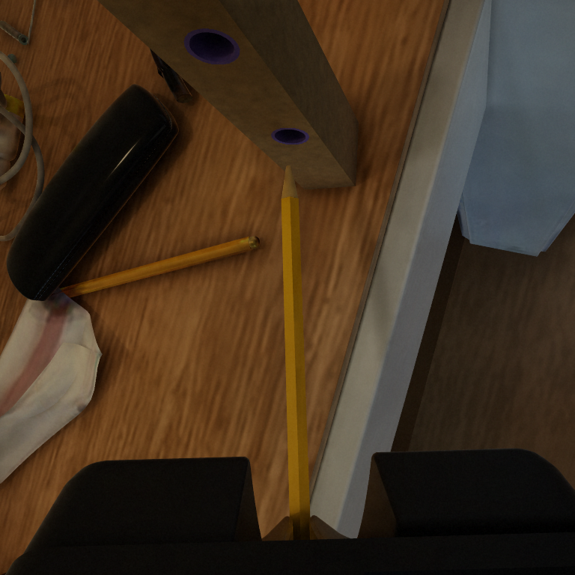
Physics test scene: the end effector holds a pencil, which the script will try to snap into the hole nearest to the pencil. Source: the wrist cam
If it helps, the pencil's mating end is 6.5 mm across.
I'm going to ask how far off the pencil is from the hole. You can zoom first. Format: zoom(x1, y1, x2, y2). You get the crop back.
zoom(200, 80, 360, 240)
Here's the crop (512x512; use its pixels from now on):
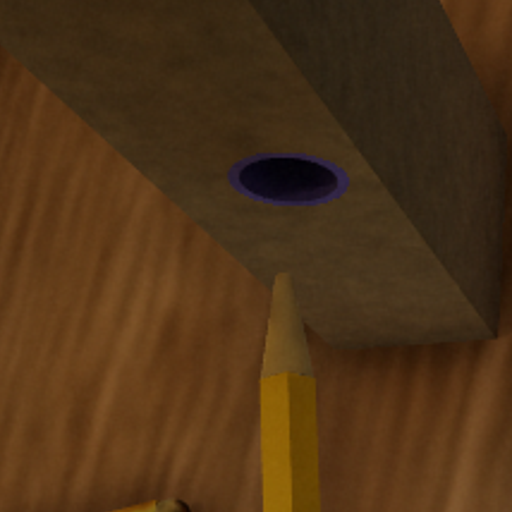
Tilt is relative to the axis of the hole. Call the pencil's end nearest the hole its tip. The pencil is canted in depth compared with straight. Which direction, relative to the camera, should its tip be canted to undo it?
Toward the camera
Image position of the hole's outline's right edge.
(338, 183)
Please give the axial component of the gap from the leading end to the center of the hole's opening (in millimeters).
11.5 mm
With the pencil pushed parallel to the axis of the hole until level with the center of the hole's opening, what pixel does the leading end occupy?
(289, 186)
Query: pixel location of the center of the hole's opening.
(288, 180)
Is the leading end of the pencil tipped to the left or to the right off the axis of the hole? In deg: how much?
Left, 5°
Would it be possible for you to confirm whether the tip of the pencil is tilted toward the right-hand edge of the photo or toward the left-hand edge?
It is tilted toward the left-hand edge.
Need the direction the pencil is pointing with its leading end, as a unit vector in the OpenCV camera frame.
[-0.03, -0.97, 0.24]
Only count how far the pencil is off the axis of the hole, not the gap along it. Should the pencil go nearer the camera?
Yes
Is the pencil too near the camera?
No
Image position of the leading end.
(283, 276)
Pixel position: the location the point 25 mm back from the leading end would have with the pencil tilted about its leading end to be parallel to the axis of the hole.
(271, 474)
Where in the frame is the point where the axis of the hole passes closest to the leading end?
(282, 270)
